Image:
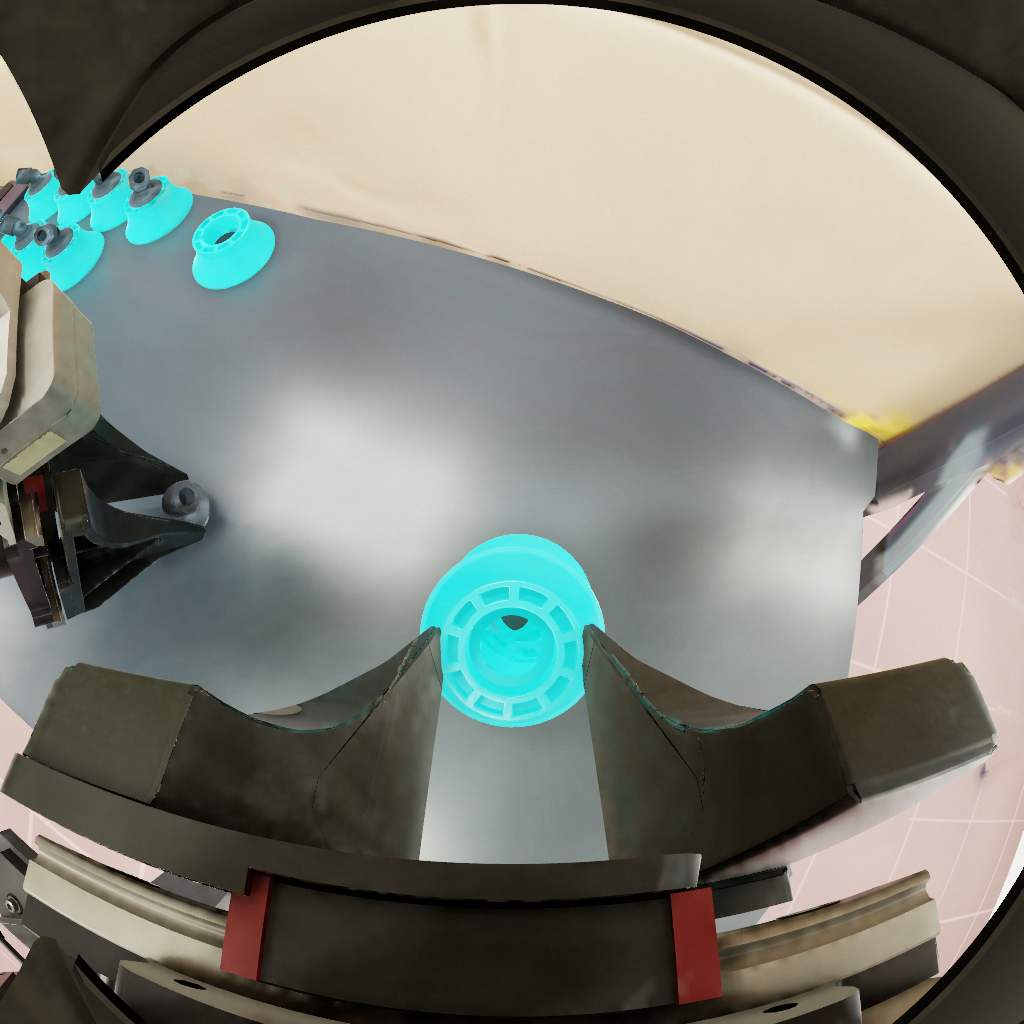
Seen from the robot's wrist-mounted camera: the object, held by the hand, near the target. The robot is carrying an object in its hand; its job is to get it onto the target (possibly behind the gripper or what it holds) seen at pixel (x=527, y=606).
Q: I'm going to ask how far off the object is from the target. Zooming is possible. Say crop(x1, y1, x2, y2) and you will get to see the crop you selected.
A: crop(400, 390, 750, 740)
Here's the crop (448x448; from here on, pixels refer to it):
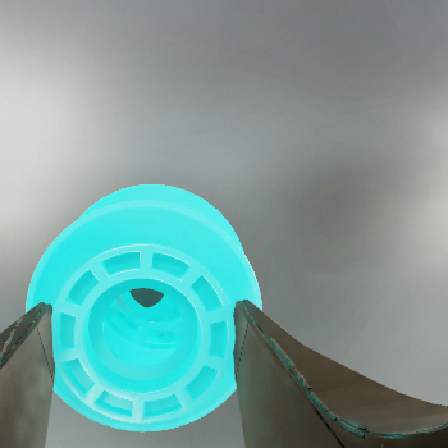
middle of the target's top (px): x=163, y=277
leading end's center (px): x=143, y=318
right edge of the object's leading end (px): x=261, y=318
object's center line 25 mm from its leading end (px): x=142, y=336
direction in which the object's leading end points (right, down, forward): [0.02, 0.09, 1.00]
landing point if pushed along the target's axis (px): x=139, y=316
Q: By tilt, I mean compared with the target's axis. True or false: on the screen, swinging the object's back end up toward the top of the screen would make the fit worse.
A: False
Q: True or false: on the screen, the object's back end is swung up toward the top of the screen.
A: False
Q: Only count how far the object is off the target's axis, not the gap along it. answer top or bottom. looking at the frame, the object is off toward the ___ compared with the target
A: bottom
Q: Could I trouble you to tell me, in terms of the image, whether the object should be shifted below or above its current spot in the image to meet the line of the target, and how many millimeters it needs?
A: Above, 11.3 mm
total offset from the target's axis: 13.3 mm
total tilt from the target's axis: 10°
